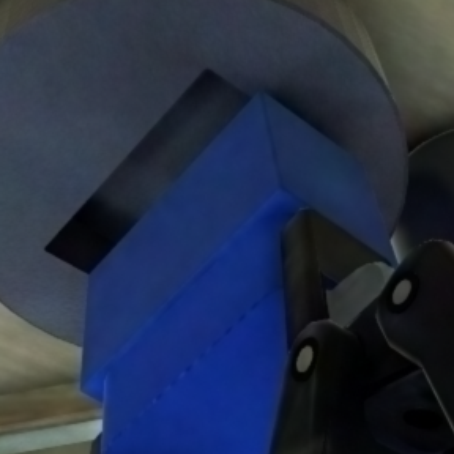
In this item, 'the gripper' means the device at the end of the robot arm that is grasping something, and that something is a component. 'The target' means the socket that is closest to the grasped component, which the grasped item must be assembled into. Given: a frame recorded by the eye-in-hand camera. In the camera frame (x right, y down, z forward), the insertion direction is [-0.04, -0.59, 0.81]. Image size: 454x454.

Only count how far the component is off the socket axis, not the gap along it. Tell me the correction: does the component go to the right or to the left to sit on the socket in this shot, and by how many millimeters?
To the left, 10.4 millimeters

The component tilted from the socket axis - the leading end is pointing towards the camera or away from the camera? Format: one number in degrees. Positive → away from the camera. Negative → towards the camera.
3

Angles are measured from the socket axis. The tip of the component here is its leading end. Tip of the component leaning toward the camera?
No
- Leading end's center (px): (221, 222)
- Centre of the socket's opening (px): (175, 197)
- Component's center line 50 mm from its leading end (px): (239, 376)
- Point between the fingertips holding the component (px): (231, 339)
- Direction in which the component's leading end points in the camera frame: [-0.05, -0.54, 0.84]
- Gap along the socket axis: 11.1 mm
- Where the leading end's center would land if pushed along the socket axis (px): (218, 193)
